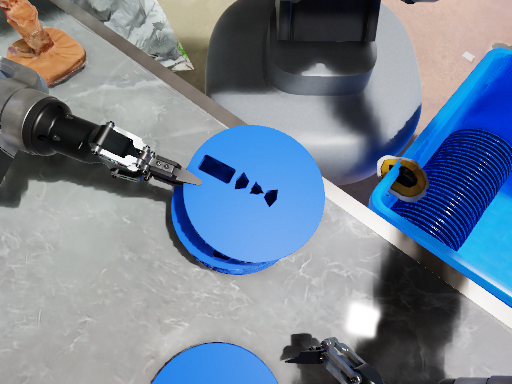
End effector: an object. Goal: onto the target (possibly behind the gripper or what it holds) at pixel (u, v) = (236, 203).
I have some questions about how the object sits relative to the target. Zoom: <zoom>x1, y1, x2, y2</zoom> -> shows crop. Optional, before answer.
<zoom>110, 80, 400, 370</zoom>
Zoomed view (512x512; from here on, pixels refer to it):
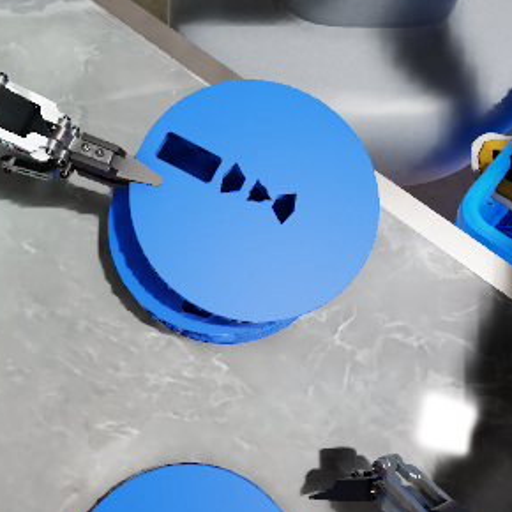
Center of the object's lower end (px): (256, 197)
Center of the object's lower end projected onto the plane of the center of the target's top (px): (255, 212)
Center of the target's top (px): (223, 217)
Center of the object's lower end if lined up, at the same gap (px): (221, 203)
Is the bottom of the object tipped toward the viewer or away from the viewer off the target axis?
Away
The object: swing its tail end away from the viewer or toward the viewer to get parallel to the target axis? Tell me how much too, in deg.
4° away
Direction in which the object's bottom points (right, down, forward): [-0.15, 0.28, 0.95]
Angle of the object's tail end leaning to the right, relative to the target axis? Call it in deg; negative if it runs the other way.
+8
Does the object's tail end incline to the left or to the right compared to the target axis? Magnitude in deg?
8° right
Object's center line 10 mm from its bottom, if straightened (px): (256, 192)
